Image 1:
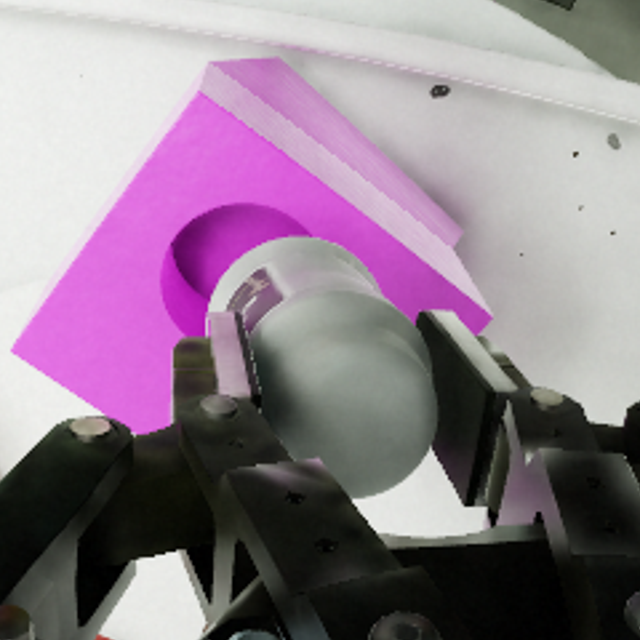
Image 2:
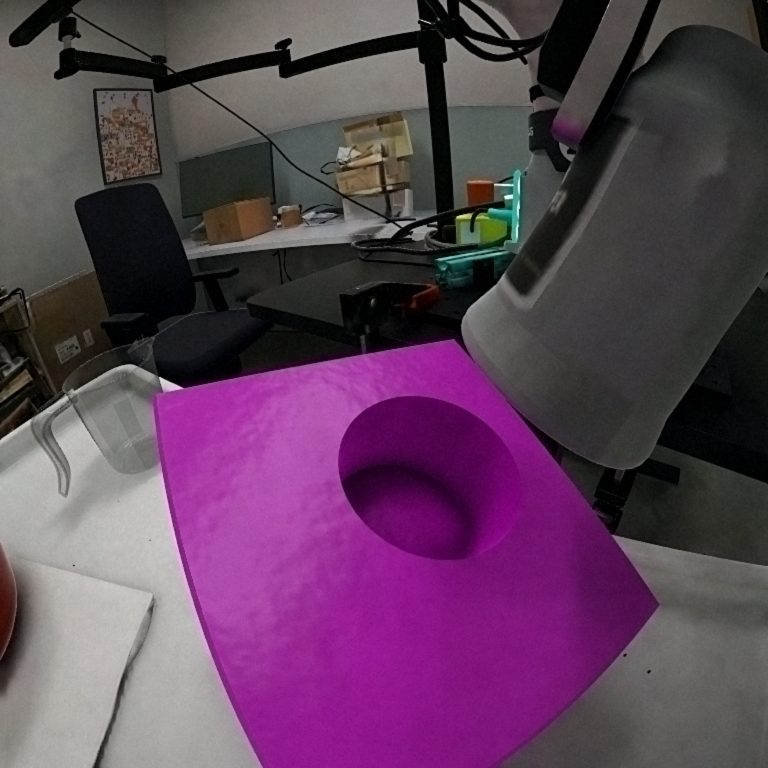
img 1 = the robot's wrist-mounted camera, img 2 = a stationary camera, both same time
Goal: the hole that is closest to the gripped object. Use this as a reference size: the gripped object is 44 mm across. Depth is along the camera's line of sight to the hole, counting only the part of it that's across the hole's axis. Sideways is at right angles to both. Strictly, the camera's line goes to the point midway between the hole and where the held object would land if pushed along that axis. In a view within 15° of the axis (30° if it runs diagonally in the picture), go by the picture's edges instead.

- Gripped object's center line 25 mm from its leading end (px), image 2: [634, 273]
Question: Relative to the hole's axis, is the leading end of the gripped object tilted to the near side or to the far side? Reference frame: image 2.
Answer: Near side
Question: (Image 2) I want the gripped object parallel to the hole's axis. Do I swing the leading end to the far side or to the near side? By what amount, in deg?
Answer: Far side, 12 degrees
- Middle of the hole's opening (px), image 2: [435, 467]
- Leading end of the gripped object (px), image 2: [558, 383]
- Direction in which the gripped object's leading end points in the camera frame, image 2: [-0.38, 0.74, 0.55]
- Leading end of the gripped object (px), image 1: [296, 325]
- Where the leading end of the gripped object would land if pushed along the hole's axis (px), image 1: [290, 272]
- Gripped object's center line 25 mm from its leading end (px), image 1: [314, 353]
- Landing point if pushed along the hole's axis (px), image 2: [485, 480]
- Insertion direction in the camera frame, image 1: [0.08, -0.40, 0.91]
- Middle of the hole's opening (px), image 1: [243, 283]
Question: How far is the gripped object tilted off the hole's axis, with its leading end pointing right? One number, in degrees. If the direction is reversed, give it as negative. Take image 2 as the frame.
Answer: -4
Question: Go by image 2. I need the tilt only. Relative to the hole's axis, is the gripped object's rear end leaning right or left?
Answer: Right
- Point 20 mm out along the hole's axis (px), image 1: [243, 312]
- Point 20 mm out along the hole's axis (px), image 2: [466, 414]
